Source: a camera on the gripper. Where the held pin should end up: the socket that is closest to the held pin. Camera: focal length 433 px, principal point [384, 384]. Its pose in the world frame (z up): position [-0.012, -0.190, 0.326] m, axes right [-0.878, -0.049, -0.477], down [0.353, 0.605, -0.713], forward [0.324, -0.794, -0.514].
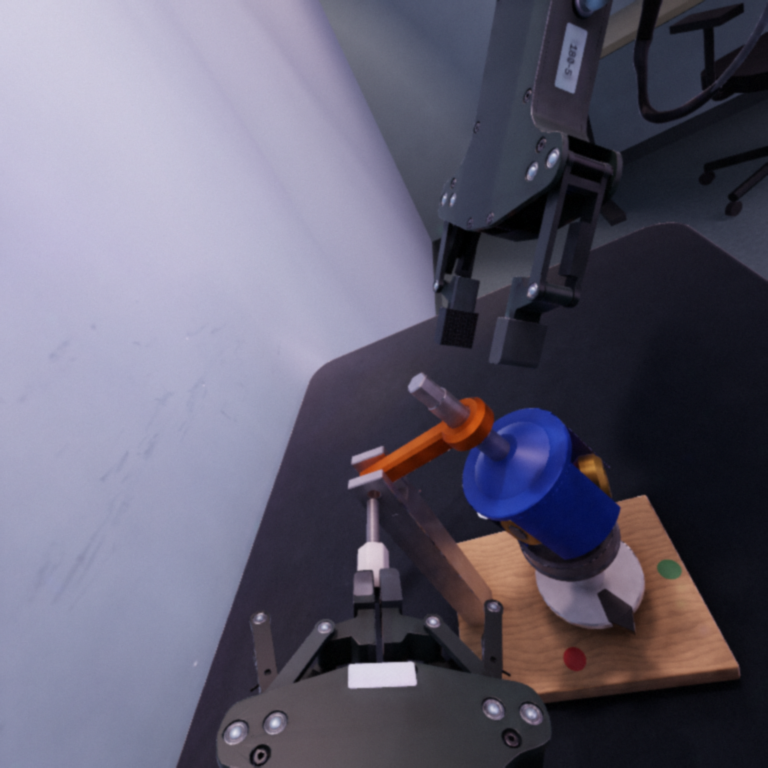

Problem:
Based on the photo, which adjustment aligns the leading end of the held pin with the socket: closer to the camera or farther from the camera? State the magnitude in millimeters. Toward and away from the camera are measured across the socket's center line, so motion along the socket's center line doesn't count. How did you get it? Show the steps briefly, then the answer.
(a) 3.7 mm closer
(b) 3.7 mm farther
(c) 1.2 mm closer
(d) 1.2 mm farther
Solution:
Leading end at [372, 501], socket at [373, 494]
Gap along the axis ≈ 1.3 mm
Pushed straight in, it lands at [372, 499]
Its miss has a component of 4.6 px farther from the camera
Scale that way ≈ 1.23 px/mm
Offset = 4.6 / 1.23 = 3.7 mm
So: a

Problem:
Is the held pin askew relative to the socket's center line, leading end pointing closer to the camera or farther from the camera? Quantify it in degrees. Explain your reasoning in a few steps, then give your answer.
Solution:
Leading end at [372, 501]
30 mm back along its center line: [373, 553]
If it were straight, that would be at [368, 554]
The difference has a component of 1.4 px closer to the camera
At about 1.2 px/mm, that's 1.4 / 1.2 = 1.2 mm
Its tail end leans asin(1.2 / 30) = 2° that way, so its leading end points farther from the camera
So: 2 degrees farther

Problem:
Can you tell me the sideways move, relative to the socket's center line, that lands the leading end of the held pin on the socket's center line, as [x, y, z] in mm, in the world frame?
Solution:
[-2.3, 0.0, 3.0]

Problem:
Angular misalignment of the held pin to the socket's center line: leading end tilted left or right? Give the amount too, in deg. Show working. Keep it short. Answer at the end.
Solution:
Leading end at [372, 501]
30 mm back along its center line: [373, 553]
If it were straight, that would be at [368, 554]
The difference has a component of 4.9 px right
At about 2.17 px/mm, that's 4.9 / 2.17 = 2.3 mm
Its tail end leans asin(2.3 / 30) = 4° that way, so its leading end points left
So: 4 degrees left

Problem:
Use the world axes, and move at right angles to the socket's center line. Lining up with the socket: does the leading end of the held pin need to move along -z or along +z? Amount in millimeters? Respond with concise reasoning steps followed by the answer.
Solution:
Move right ≈ 0.3 mm, along [-0.84, 0.00, -0.54]
Move farther from the camera ≈ -3.7 mm, along [0.54, 0.00, -0.84]
z: 0.3 × -0.54 + -3.7 × -0.84 = 2.9 mm
So: 2.9 mm +z

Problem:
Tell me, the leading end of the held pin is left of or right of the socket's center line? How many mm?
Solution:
0.3 mm left

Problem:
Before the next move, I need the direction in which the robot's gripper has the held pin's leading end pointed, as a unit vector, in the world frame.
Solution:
[0.08, -1.00, 0.01]

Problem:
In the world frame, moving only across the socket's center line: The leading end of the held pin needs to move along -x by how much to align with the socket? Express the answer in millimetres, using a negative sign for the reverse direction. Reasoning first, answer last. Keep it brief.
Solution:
Move right ≈ 0.3 mm, along [-0.84, 0.00, -0.54]
Move farther from the camera ≈ -3.7 mm, along [0.54, 0.00, -0.84]
x: 0.3 × -0.84 + -3.7 × 0.54 = -2.2 mm
So: 2.2

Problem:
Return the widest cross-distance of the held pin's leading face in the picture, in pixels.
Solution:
12

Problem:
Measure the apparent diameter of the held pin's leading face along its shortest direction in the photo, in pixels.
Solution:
8

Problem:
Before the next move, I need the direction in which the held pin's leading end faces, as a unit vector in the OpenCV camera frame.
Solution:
[-0.03, -0.58, 0.81]
